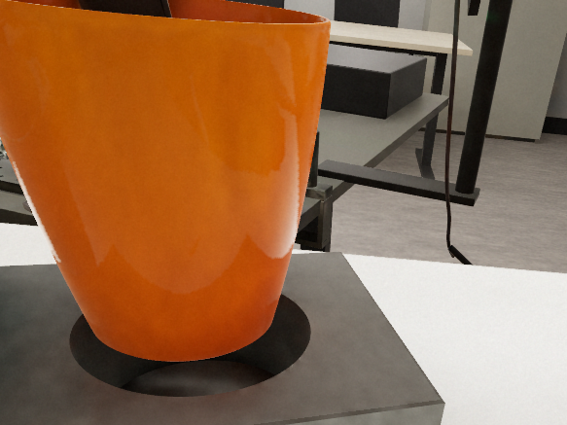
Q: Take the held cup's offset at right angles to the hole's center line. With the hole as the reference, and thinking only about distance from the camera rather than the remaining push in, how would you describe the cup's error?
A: Further from the camera than the target
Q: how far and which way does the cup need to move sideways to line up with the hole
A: 3 mm right
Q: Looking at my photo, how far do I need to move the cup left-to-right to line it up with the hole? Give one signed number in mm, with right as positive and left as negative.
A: +3 mm
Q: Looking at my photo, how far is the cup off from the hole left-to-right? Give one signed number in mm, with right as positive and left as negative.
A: -3 mm
